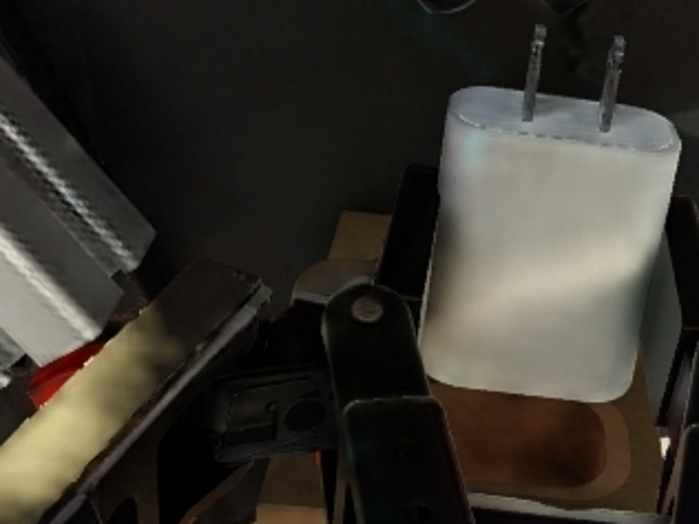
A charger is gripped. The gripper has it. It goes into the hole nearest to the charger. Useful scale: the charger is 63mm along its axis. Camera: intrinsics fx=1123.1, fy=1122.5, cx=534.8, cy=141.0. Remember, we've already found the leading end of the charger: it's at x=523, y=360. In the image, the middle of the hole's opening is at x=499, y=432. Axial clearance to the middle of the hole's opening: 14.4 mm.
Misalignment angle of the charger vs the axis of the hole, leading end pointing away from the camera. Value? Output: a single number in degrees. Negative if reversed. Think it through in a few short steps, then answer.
If it were straight, the charger would be seen about 51° from end-on
It's seen about 58° from end-on
Its rear end leans 58 - 51 = 7° away from the camera, so its leading end points toward the camera
So: -7
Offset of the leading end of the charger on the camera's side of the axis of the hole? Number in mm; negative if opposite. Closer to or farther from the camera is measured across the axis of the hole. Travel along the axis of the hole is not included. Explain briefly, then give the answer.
Leading end at x=523, y=360, hole at x=499, y=432
Gap along the axis ≈ 14.4 mm
Pushed straight in, it lands at x=514, y=420
Its miss has a component of 14.5 px away from the camera
Scale that way ≈ 3.72 px/mm
Offset = 14.5 / 3.72 = 3.9 mm
So: -3.9
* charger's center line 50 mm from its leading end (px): x=567, y=102
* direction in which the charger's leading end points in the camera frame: [-0.15, 0.92, 0.36]
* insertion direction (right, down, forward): [-0.13, 0.88, 0.46]
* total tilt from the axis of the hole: 7°
